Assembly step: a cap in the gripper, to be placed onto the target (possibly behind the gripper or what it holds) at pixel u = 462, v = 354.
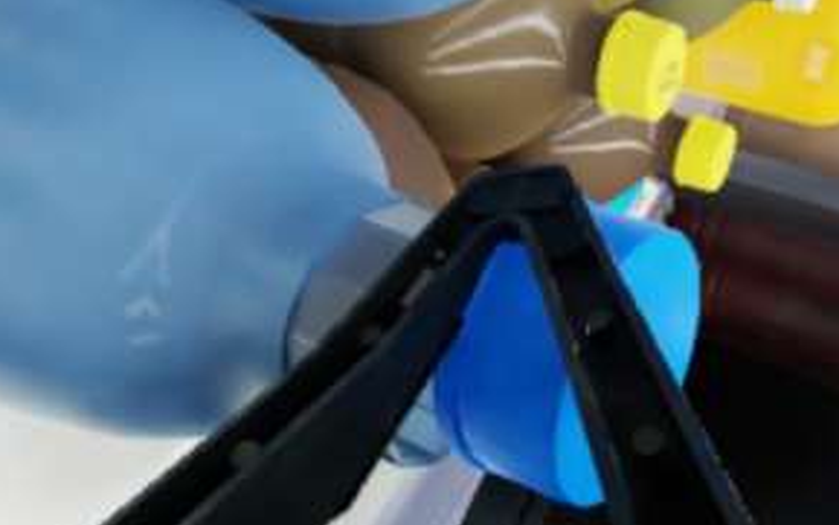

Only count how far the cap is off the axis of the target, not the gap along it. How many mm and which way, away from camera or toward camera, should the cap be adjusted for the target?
7 mm toward the camera.
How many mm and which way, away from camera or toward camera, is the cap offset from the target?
7 mm away from the camera.
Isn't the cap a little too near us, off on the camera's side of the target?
No
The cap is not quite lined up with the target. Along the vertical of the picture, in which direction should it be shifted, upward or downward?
Downward
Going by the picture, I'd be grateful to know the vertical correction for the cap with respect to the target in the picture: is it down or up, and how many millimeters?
Down, 7 mm
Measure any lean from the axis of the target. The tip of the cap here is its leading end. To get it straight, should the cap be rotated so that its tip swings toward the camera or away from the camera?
Toward the camera
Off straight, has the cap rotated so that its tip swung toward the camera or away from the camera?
Away from the camera
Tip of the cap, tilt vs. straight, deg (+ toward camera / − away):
-7°
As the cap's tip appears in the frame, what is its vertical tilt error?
Tip tilted down
